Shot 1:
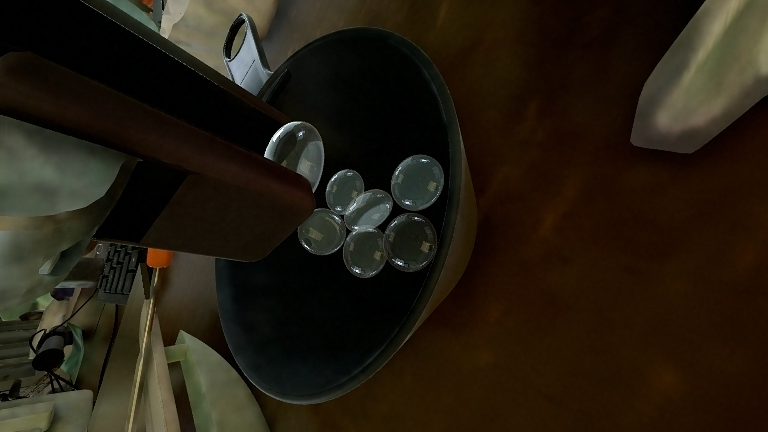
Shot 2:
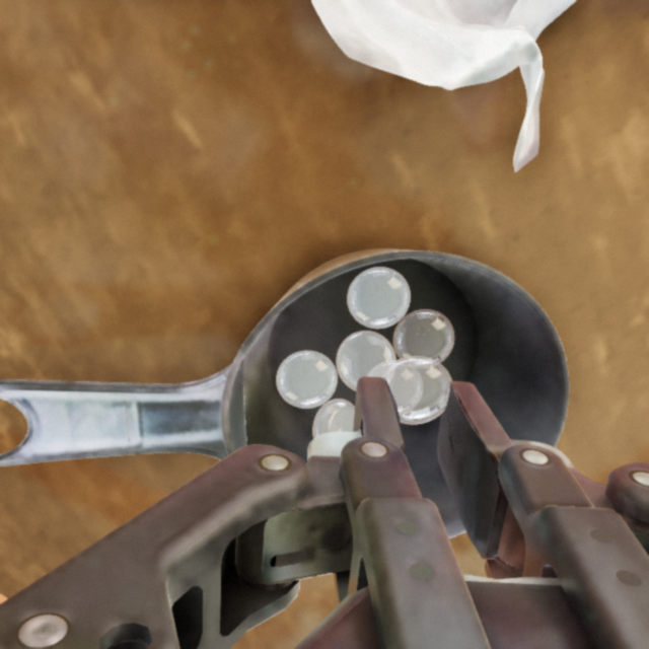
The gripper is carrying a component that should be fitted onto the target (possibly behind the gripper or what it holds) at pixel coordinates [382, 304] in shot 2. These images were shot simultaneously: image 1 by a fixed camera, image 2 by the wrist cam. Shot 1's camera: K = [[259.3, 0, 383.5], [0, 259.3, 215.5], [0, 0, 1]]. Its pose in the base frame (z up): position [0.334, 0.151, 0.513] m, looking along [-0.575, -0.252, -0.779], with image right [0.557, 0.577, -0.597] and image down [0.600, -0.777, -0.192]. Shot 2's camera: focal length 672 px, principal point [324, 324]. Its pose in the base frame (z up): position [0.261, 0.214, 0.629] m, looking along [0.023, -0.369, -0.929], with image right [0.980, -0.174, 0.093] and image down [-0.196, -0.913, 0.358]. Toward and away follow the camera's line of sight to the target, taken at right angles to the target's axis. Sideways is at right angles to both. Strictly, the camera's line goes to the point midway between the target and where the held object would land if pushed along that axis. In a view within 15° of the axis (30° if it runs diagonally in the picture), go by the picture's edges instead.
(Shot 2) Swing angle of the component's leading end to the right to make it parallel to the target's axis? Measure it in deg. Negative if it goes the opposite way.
-8.2
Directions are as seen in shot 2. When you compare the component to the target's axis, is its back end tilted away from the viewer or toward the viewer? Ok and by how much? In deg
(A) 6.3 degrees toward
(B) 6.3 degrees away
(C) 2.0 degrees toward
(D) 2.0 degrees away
B
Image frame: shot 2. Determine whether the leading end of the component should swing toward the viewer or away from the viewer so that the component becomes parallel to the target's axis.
away
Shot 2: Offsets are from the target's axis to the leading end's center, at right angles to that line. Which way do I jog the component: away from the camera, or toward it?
toward
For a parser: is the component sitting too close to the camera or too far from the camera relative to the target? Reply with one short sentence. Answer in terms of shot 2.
It is too far from the camera.
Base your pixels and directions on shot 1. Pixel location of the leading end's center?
[308, 169]
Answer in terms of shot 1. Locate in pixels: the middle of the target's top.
[407, 177]
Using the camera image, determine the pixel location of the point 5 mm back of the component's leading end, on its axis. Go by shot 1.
[286, 163]
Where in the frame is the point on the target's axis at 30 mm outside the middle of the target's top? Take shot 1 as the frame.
[338, 137]
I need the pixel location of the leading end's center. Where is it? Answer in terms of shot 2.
[412, 382]
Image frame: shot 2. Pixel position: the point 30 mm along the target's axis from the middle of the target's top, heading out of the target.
[402, 343]
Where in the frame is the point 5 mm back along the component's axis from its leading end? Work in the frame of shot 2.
[415, 394]
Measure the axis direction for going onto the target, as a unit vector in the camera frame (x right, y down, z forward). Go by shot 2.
[-0.09, -0.36, 0.93]
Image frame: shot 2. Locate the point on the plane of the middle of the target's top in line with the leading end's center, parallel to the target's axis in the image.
[388, 334]
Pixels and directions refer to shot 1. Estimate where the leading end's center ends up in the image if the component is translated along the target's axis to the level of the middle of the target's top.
[390, 202]
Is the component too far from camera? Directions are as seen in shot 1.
Yes
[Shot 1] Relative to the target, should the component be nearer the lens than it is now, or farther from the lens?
Nearer
